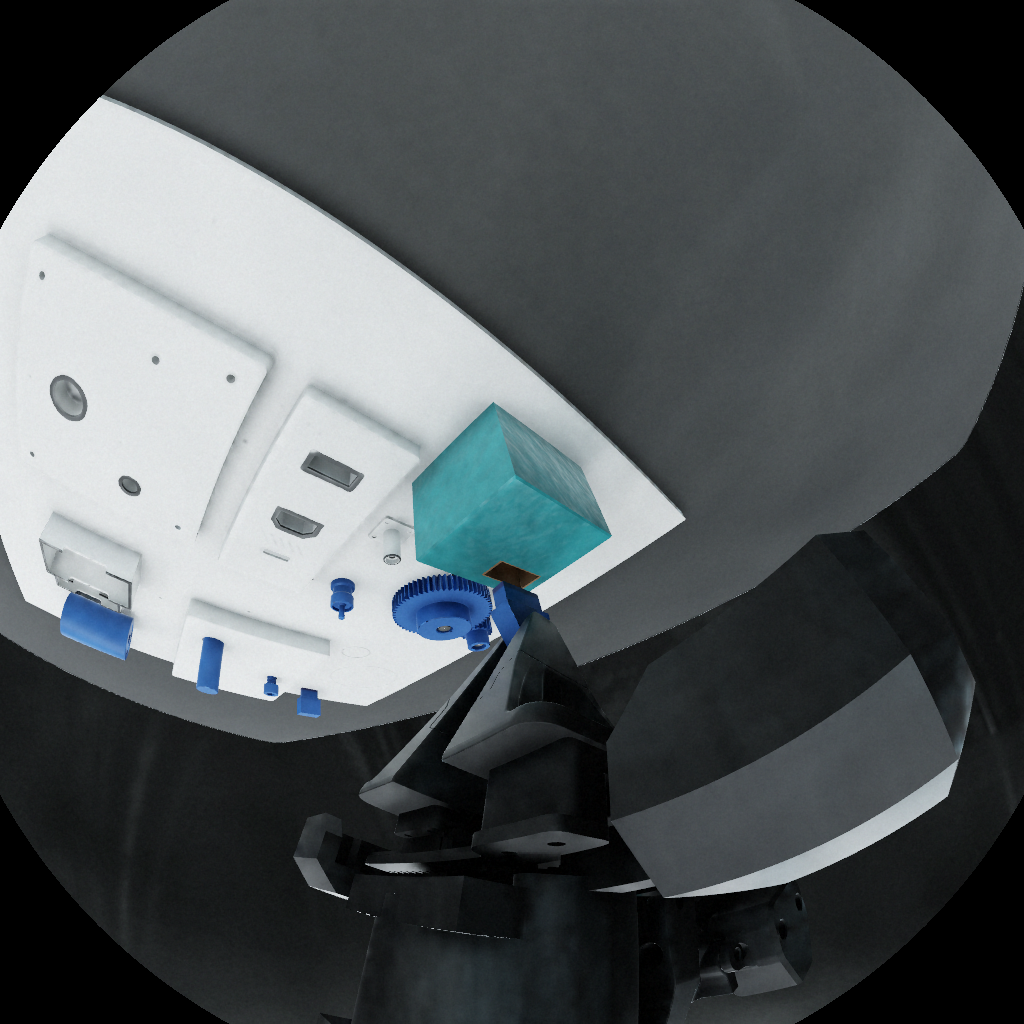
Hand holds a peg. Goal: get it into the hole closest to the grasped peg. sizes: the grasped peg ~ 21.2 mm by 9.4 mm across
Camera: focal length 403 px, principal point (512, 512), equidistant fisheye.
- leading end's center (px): (515, 592)
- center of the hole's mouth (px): (512, 575)
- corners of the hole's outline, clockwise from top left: (484, 574), (502, 561), (539, 576), (521, 588)
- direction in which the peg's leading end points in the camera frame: [-0.18, -0.66, 0.73]
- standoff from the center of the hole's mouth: 9.7 mm
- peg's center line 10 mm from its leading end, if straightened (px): (520, 615)
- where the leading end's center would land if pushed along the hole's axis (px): (510, 571)

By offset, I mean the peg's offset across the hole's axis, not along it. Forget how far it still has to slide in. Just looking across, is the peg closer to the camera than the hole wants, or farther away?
closer

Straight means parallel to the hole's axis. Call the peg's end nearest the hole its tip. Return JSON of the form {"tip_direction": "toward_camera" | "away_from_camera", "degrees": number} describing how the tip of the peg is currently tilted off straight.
{"tip_direction": "away_from_camera", "degrees": 7}
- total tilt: 7°
